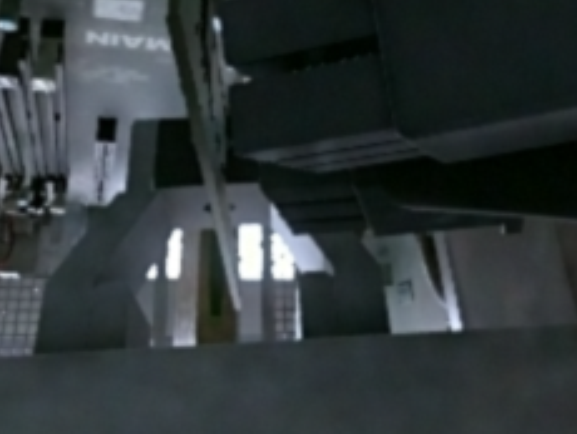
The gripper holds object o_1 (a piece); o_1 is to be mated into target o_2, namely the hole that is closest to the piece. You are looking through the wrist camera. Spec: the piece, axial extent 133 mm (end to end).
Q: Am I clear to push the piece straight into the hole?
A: No. Swing the piece's tail end 16 degrees to the right and 7 degrees toward the bottom of the picture, pivoting on its leading end. Shift the piece 3 mm toward the top of the picture. Then slide it straight in.
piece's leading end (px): (238, 258)
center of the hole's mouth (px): (216, 268)
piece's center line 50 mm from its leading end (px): (226, 190)
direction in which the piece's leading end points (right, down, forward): [0.01, 0.53, 0.85]
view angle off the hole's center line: 15 degrees
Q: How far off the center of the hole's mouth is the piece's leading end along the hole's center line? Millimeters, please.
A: Unclear from nearly end-on: roughly 14 to 38 mm. A side view would settle it.
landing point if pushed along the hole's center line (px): (217, 276)
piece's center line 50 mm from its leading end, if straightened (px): (285, 217)
